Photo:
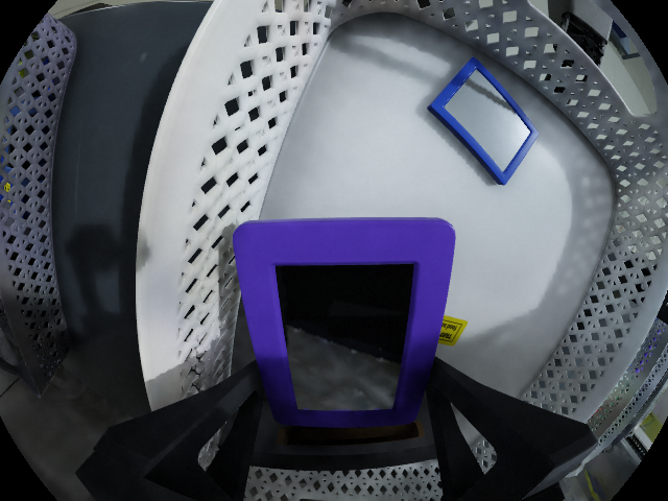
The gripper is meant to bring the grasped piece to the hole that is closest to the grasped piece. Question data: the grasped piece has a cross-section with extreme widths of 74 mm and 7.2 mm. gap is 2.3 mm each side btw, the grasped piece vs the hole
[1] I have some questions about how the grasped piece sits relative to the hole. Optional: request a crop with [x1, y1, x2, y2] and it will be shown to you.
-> [150, 101, 550, 501]
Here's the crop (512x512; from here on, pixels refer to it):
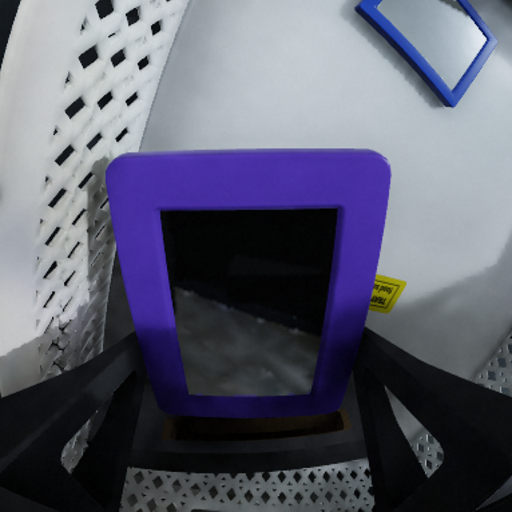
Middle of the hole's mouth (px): [257, 429]
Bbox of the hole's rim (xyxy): [168, 410, 345, 439]
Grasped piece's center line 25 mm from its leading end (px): [249, 376]
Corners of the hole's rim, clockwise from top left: [171, 418], [339, 410], [345, 429], [168, 439]
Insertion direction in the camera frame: [0.04, 0.95, 0.30]
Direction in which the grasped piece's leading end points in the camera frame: [0.03, 0.95, 0.32]
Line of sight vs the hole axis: 31.1°
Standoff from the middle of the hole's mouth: 17.3 mm
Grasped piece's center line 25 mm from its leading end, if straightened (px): [248, 375]
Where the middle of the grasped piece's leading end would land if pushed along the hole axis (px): [250, 432]

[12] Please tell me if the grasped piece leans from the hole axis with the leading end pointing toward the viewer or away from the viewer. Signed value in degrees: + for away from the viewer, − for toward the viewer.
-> 1.1

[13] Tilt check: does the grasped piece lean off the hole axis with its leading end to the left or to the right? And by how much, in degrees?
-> Left, 1.1°

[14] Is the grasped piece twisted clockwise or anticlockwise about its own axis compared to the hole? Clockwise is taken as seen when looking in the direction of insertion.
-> Clockwise

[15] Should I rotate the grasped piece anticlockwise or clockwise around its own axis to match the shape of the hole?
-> Anticlockwise

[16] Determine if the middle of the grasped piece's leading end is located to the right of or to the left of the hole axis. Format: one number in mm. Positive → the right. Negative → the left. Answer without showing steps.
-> -3.2

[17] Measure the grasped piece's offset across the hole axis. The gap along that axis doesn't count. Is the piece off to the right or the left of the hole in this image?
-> The left

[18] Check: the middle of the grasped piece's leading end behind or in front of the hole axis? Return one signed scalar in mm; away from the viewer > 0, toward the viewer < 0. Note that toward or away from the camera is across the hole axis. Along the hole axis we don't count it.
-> -1.7
